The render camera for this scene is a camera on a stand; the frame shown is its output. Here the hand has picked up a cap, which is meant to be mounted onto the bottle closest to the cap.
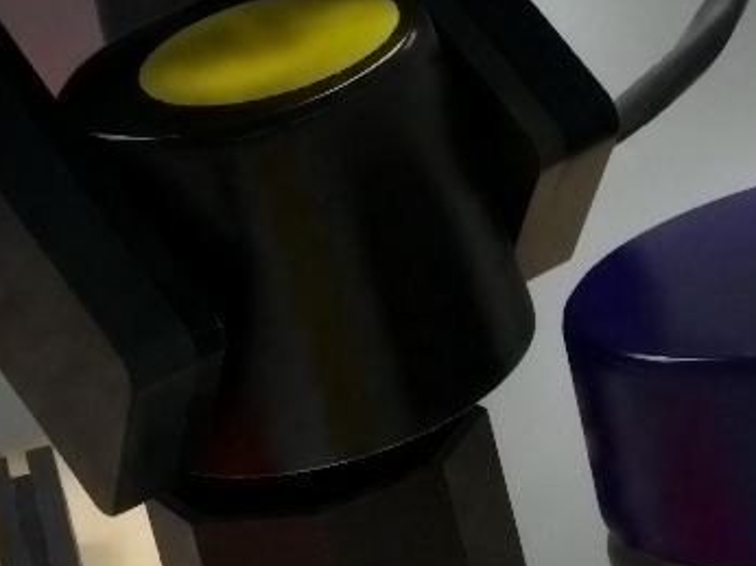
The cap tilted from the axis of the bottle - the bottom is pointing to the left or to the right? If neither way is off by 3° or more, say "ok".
ok
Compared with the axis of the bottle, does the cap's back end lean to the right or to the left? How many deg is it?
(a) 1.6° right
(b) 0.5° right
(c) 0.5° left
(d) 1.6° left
d
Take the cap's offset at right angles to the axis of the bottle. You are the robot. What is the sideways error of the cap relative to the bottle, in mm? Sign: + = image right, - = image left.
+3 mm
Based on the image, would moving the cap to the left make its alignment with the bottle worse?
No
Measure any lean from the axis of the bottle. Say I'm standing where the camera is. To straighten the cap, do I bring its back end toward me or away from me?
Away
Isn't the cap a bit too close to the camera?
No
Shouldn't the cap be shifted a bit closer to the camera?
Yes
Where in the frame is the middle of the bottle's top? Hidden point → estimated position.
(314, 449)
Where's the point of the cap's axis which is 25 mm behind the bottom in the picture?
(241, 70)
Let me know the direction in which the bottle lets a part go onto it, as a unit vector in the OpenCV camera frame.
[0.21, 0.90, 0.38]
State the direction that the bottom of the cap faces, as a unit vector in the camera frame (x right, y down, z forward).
[0.22, 0.85, 0.47]
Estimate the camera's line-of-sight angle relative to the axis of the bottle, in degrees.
69.8°
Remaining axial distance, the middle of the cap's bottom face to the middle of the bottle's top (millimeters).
5 mm
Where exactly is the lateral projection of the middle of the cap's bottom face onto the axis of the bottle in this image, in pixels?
(299, 392)
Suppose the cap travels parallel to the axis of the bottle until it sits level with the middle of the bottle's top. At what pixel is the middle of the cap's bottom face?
(345, 427)
